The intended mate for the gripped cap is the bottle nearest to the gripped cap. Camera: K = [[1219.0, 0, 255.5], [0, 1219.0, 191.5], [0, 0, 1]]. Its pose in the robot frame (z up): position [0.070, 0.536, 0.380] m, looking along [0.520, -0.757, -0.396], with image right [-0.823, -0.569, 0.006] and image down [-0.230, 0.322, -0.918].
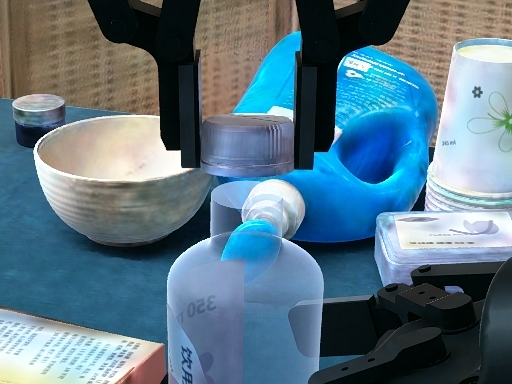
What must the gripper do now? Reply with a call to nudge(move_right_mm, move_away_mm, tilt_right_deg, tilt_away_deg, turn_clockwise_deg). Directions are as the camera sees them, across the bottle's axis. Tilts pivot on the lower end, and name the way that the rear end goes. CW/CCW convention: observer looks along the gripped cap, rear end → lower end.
nudge(-0.2, -4.9, 0, -11, 0)
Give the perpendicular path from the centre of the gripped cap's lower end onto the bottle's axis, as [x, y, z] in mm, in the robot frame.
[-2.7, 4.1, 0.0]
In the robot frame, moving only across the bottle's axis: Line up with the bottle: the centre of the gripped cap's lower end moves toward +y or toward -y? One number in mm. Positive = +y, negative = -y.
4.1
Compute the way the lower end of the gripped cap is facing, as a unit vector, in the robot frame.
[-0.11, 0.16, -0.98]
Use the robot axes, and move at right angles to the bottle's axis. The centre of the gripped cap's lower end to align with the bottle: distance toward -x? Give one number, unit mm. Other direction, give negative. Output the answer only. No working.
2.7
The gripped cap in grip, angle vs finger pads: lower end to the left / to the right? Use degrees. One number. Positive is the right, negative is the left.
0
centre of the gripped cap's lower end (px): (247, 168)
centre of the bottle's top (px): (247, 194)
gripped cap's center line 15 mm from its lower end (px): (247, 126)
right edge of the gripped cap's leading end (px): (294, 168)
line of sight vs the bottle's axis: 67°
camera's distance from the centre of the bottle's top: 42.3 cm
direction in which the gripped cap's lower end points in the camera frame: [0.00, 0.98, 0.21]
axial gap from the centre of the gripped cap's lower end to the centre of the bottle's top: 7.7 mm
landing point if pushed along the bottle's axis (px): (247, 188)
